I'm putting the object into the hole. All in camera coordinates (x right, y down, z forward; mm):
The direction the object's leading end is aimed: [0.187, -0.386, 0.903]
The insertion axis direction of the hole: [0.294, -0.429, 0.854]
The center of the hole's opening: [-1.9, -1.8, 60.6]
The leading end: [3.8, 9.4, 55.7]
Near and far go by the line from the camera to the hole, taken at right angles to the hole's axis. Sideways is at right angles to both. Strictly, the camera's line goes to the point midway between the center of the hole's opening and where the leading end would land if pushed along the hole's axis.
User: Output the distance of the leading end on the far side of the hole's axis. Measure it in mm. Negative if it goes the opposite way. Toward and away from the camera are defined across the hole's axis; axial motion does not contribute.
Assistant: +4

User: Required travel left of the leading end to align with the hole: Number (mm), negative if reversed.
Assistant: +11

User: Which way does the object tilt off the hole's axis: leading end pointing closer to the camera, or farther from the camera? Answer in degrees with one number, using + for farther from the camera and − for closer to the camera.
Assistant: +6

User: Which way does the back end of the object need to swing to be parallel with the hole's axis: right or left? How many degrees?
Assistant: left, 4 degrees
